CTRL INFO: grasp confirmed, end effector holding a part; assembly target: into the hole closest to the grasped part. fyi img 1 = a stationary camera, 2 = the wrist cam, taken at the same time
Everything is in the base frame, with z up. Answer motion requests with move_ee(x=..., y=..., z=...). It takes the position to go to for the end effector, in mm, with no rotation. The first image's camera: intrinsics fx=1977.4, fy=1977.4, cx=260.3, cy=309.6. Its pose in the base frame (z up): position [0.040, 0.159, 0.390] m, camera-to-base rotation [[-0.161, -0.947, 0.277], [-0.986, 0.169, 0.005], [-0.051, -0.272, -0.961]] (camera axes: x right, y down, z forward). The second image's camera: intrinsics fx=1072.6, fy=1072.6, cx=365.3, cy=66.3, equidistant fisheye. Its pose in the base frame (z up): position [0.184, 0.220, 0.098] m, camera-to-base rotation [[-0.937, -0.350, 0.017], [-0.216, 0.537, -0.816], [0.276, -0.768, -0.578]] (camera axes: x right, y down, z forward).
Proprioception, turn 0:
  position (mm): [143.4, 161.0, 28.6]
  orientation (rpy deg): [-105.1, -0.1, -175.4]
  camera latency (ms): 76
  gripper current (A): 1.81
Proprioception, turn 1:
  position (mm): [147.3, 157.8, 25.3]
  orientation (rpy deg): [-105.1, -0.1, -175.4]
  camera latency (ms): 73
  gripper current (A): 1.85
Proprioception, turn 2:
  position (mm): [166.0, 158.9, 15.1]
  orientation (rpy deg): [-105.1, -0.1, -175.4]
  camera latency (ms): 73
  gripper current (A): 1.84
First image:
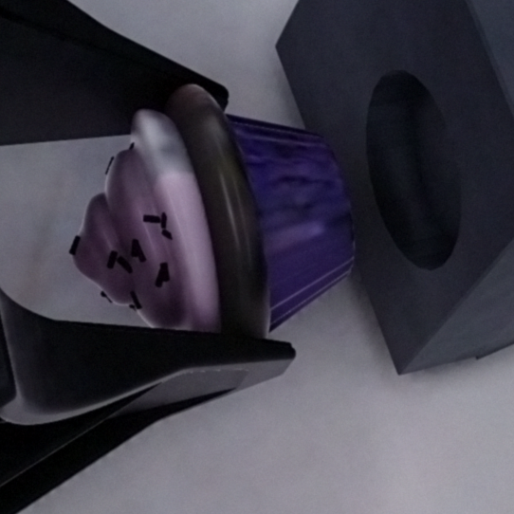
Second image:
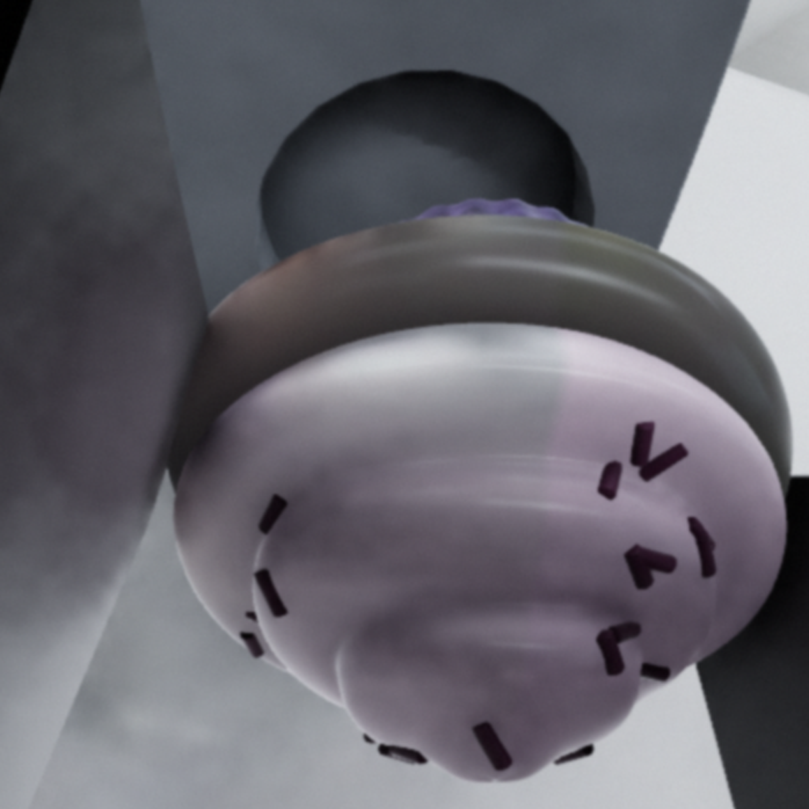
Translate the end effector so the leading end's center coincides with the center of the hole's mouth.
move_ee(x=173.1, y=141.9, z=6.8)
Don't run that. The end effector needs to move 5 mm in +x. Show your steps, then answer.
Now at [166.0, 158.9, 15.1]
Move by [5.0, 0.0, 0.0]
x: 166.0 + 5.0 = 171.0
y: 158.9 + 0.0 = 158.9
z: 15.1 + 0.0 = 15.1
Answer: move_ee(x=171.0, y=158.9, z=15.1)
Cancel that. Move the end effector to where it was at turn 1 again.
move_ee(x=147.3, y=157.8, z=25.3)
